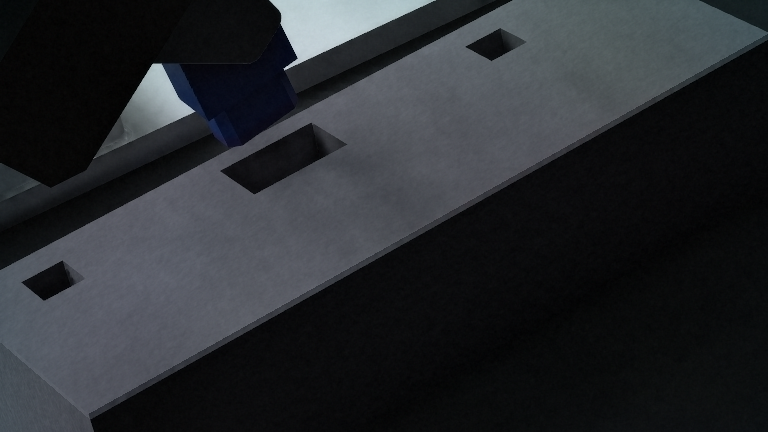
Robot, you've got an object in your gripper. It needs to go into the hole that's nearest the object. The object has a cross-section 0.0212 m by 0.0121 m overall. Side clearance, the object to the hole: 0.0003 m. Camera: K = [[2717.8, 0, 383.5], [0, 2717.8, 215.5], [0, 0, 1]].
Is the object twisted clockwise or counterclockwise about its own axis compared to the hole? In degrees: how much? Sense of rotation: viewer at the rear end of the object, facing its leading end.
clockwise, 3°
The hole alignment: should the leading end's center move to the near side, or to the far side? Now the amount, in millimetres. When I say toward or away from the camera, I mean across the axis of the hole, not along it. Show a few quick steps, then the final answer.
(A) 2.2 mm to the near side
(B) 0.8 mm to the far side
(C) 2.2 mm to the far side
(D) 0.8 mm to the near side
Leading end at [258, 119], hole at [283, 157]
Gap along the axis ≈ 8.3 mm
Pushed straight in, it lands at [268, 155]
Its miss has a component of 5.8 px to the far side
Scale that way ≈ 2.66 px/mm
Offset = 5.8 / 2.66 = 2.2 mm
Answer: A
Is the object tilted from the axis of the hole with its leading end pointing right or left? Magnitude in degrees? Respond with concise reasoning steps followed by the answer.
Leading end at [258, 119]
10 mm back along its center line: [239, 80]
If it were straight, that would be at [247, 75]
The difference has a component of 9.4 px left
At about 5.27 px/mm, that's 9.4 / 5.27 = 1.8 mm
Its rear end leans asin(1.8 / 10) = 10° that way, so its leading end points right
Answer: right, 10°
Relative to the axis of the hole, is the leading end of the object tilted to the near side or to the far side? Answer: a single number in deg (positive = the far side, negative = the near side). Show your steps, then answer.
Leading end at [258, 119]
10 mm back along its center line: [239, 80]
If it were straight, that would be at [247, 75]
The difference has a component of 1.6 px to the near side
At about 2.57 px/mm, that's 1.6 / 2.57 = 0.6 mm
Its rear end leans asin(0.6 / 10) = 3° that way, so its leading end points to the far side
Answer: 3
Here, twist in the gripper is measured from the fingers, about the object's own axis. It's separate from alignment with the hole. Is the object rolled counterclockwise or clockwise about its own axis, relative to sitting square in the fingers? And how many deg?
counterclockwise, 1°
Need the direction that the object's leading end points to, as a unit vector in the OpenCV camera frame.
[0.35, 0.73, 0.59]
